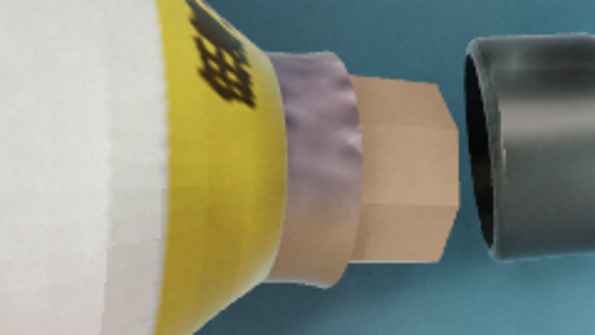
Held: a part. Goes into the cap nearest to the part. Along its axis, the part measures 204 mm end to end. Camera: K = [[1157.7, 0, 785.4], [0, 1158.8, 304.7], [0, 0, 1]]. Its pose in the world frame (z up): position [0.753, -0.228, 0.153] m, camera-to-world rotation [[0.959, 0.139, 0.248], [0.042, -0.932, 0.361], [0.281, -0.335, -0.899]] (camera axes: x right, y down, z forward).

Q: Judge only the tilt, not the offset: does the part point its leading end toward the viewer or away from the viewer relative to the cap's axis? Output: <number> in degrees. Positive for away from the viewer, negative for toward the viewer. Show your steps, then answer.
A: If it were straight, the part would be seen about 87° from end-on
It's seen about 69° from end-on
Its tail end leans 87 - 69 = 18° toward the viewer, so its leading end points away from the viewer
Answer: 18
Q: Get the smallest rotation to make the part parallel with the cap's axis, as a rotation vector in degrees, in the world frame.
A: [5, -19, -1]
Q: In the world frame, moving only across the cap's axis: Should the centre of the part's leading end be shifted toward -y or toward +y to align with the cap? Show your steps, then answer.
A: Move toward the bottom of the picture ≈ -2.5 mm, along [0.24, -0.87, -0.44]
Move away from the viewer ≈ -0.6 mm, along [-0.12, 0.42, -0.90]
y: -2.5 × -0.87 + -0.6 × 0.42 = 1.9 mm
Answer: +y
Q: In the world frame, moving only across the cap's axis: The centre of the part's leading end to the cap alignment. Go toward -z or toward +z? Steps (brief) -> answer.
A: Move toward the bottom of the picture ≈ -2.5 mm, along [0.24, -0.87, -0.44]
Move away from the viewer ≈ -0.6 mm, along [-0.12, 0.42, -0.90]
z: -2.5 × -0.44 + -0.6 × -0.9 = 1.6 mm
Answer: +z
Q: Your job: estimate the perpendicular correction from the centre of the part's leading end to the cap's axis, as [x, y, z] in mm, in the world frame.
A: [-0.5, 1.9, 1.6]
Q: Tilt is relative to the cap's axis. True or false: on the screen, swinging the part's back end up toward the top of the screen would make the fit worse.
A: True
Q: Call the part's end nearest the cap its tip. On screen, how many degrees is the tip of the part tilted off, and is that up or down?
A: 7°, down
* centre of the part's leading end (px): (423, 175)
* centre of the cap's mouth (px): (479, 152)
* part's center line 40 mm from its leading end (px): (70, 158)
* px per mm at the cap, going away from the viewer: 0.8
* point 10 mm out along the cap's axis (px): (400, 158)
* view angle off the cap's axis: 84°
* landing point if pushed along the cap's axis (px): (480, 171)
